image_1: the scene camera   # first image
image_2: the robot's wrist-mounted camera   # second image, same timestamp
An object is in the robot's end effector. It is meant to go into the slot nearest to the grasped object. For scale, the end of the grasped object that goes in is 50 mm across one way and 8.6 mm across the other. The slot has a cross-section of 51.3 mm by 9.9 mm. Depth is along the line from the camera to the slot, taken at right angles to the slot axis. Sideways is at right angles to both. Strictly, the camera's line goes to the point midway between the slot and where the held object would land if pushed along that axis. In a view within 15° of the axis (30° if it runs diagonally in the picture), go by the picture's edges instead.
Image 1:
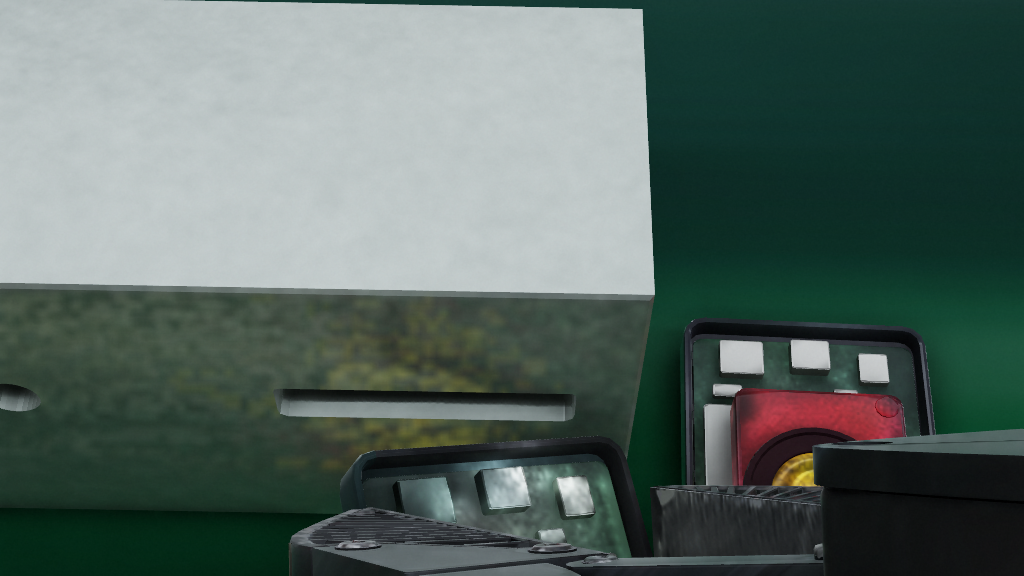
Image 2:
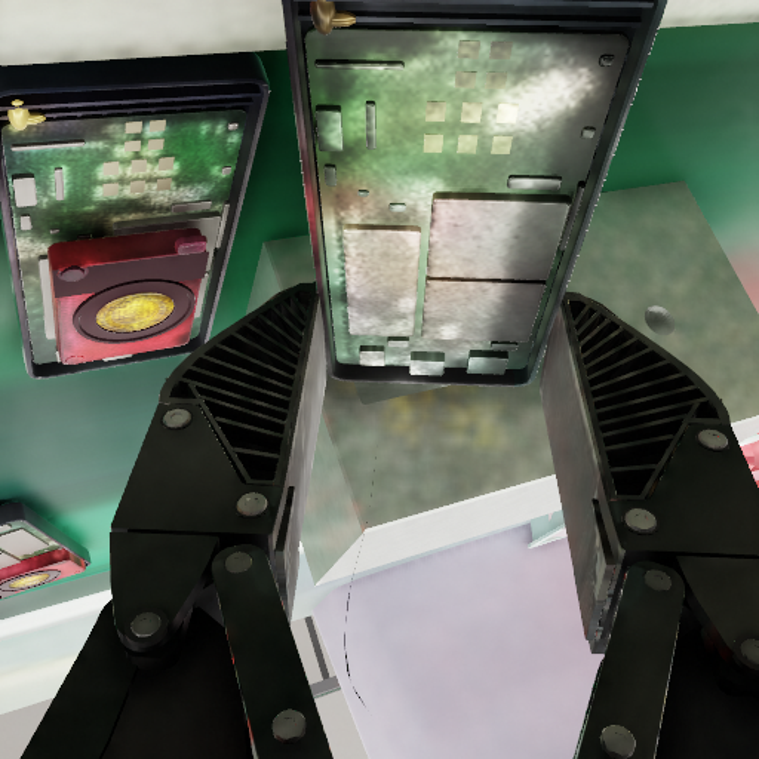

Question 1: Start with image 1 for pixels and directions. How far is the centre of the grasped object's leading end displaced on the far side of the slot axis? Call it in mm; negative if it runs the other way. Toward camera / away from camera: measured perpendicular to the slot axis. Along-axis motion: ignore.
-4

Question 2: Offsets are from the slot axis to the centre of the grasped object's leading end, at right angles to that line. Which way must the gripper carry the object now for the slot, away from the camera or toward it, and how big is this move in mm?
Away from the camera, 4 mm.

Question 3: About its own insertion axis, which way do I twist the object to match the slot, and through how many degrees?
Counterclockwise, through 22 degrees.

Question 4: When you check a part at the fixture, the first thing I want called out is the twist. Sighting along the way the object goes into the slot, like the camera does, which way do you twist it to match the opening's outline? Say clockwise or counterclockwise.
counterclockwise

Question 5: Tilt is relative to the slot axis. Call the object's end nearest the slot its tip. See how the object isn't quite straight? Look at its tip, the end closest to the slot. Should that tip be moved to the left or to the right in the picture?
Right

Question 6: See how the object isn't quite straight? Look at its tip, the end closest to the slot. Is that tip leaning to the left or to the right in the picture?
Left

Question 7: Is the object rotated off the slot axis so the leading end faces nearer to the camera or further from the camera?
nearer

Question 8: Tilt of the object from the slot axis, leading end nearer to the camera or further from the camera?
nearer

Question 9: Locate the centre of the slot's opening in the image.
(425, 405)

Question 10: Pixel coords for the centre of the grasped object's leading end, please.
(481, 450)

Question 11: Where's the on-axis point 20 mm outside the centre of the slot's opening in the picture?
(419, 512)

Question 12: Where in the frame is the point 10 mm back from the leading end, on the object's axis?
(494, 507)

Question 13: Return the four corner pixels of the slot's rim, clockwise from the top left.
(272, 388), (576, 394), (573, 421), (279, 416)

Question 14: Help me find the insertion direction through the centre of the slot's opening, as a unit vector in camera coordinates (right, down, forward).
[0.02, -0.84, 0.54]

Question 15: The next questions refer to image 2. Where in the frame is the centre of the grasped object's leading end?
(429, 370)

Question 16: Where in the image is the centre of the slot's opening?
(446, 367)

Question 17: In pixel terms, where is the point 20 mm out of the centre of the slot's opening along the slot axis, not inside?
(473, 331)

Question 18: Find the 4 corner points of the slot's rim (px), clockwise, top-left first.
(349, 370), (522, 333), (536, 365), (362, 405)

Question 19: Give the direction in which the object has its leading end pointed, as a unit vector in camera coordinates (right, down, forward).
[0.01, 0.46, 0.89]

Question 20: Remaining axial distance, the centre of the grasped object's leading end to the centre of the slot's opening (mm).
10 mm

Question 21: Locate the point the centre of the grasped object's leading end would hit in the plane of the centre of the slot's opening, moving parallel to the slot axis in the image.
(417, 387)

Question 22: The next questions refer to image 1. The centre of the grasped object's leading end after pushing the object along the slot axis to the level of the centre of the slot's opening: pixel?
(482, 396)

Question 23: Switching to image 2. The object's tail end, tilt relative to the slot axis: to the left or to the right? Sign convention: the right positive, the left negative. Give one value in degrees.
-14

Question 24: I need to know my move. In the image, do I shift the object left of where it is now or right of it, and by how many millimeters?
Right of it, 3 mm

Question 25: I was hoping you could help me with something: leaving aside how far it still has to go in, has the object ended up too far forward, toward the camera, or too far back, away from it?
forward

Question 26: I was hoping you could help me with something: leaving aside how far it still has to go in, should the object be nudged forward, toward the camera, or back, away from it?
back
